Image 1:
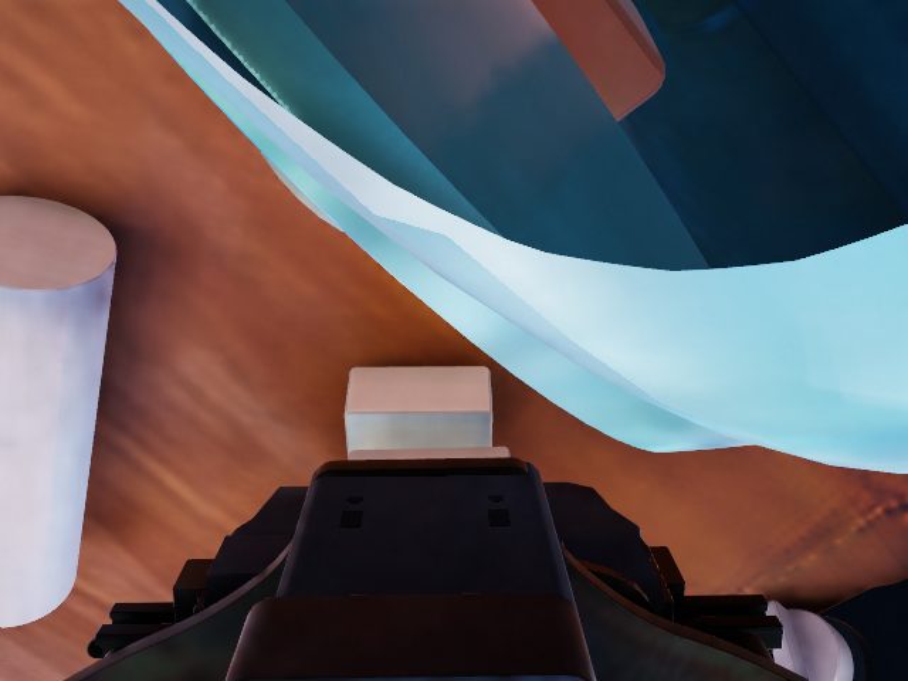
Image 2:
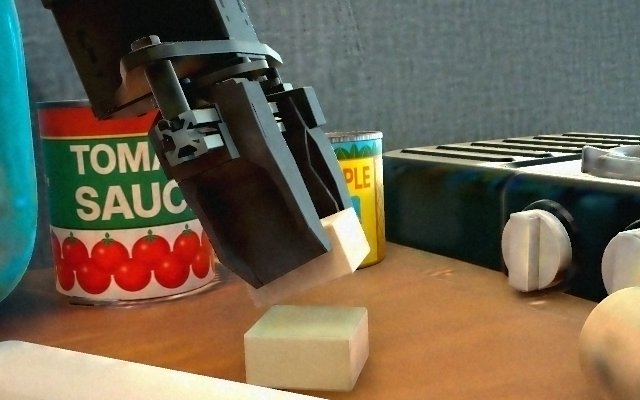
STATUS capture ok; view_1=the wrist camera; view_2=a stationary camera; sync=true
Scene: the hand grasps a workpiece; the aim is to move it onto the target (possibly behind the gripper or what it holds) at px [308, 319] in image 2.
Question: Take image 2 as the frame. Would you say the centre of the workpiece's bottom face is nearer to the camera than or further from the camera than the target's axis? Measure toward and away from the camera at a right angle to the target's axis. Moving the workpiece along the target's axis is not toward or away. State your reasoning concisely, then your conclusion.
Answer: Image 2: leading end at (316,279), target at (308,319)
Image 1: leading end at (430,517), target at (419,468)
Let g be the gap along the axis, d the offset away from image 2's camera, and s the offset to the right in image 2
s ≈ 3.1 mm
In image 2 it looks 11.4 mm out along the axis: 0.96 g + 0.3 d = 11.4
In image 1 it looks 2.5 mm across the axis (right is positive): 0.96 d + 0.29 s = 2.5
Solving: g = 11.4 mm, d = 1.7 mm
Answer: further
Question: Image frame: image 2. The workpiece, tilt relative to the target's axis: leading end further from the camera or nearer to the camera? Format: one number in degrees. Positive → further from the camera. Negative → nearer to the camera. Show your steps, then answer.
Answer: If it were straight, the workpiece would be seen about 76° from end-on
It's seen about 82° from end-on
Its tail end leans 82 - 76 = 6° further from the camera, so its leading end points nearer to the camera
Answer: -6
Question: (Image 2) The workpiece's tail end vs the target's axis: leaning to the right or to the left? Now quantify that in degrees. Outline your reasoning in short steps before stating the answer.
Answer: Leading end at (316,279)
10 mm back along its center line: (303,247)
If it were straight, that would be at (315,245)
The difference has a component of 12.2 px to the left
At about 3.49 px/mm, that's 12.2 / 3.49 = 3.5 mm
Its tail end leans asin(3.5 / 10) = 20° that way, so its leading end points to the right
Answer: 20° left
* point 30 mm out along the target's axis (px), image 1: (416,581)
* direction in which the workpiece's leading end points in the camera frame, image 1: [-0.02, -0.24, 0.97]
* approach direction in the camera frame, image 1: [-0.01, -0.58, 0.81]
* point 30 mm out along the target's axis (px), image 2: (303,217)
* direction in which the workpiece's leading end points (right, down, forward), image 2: [0.39, 0.92, 0.04]
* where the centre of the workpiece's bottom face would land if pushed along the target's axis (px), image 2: (318,317)
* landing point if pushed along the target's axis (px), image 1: (431,477)
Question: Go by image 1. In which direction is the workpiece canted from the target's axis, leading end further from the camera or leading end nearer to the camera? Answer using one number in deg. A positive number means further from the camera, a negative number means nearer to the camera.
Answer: 21
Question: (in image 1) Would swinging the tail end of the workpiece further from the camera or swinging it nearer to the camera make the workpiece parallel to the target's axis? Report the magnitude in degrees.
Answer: 21° further
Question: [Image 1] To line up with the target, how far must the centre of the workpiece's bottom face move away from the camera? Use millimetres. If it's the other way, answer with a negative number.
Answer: -2.5
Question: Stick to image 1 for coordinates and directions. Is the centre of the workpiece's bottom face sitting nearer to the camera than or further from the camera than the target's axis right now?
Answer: further
